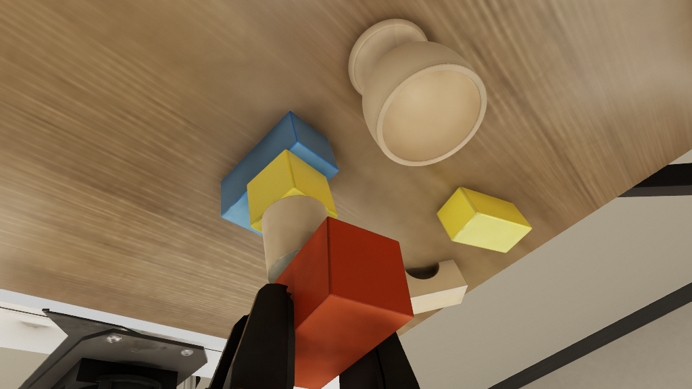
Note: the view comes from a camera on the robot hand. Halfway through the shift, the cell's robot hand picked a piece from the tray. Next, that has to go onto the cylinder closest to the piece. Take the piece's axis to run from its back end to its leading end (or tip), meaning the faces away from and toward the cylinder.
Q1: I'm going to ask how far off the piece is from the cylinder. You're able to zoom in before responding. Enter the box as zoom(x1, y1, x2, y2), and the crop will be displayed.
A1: zoom(200, 169, 420, 389)
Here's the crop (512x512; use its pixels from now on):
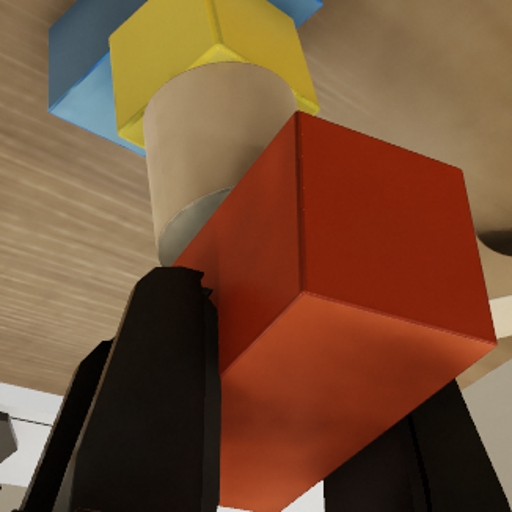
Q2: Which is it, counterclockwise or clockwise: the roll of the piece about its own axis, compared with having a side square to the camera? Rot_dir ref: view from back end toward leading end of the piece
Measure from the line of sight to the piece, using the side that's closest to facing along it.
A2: Clockwise
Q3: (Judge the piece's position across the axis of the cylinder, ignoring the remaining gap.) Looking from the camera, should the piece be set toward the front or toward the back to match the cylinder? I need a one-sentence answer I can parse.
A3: It should be set toward the back.
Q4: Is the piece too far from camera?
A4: No
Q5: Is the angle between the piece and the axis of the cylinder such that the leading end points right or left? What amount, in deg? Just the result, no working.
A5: Right, 10°
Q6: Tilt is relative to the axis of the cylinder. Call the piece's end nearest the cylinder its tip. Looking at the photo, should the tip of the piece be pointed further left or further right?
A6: It should be pointed further left.
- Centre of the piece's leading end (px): (283, 250)
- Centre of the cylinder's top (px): (245, 241)
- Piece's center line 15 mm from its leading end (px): (285, 333)
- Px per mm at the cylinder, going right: 5.9
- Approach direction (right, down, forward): [-0.23, -0.66, 0.71]
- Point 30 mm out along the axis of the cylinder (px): (276, 406)
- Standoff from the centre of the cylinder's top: 6.4 mm
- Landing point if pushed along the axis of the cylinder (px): (276, 219)
